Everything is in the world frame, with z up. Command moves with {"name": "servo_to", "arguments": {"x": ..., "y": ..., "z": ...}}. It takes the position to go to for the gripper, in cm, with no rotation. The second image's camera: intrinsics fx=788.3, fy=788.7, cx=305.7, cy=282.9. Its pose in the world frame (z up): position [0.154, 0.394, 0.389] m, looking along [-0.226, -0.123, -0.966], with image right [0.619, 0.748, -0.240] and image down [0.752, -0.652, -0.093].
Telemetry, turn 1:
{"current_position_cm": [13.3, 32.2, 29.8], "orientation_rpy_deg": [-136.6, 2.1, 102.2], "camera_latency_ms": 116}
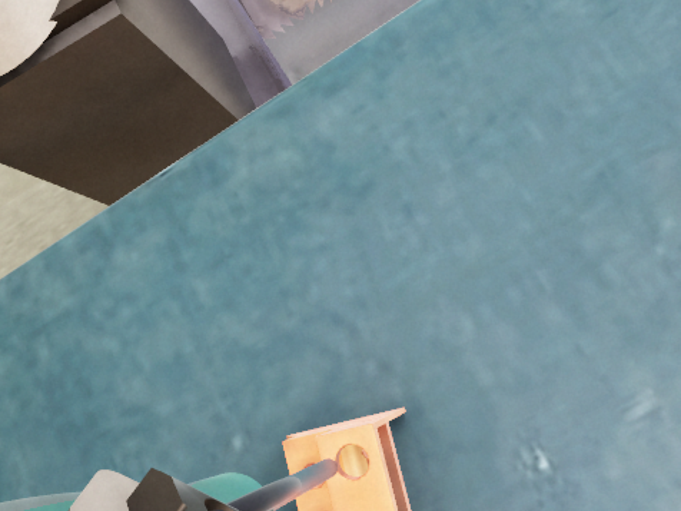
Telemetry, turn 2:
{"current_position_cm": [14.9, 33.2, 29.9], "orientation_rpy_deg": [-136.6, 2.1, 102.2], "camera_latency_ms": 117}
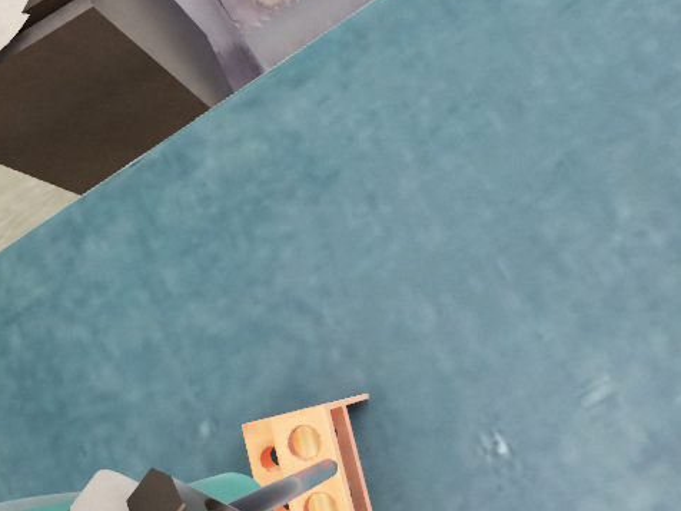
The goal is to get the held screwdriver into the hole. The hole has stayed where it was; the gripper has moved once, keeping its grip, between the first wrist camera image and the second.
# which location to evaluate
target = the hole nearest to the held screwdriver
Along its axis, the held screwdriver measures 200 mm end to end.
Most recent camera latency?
117 ms
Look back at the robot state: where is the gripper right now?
[14.9, 33.2, 29.9]
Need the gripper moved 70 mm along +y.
{"name": "servo_to", "arguments": {"x": 14.9, "y": 40.2, "z": 29.9}}
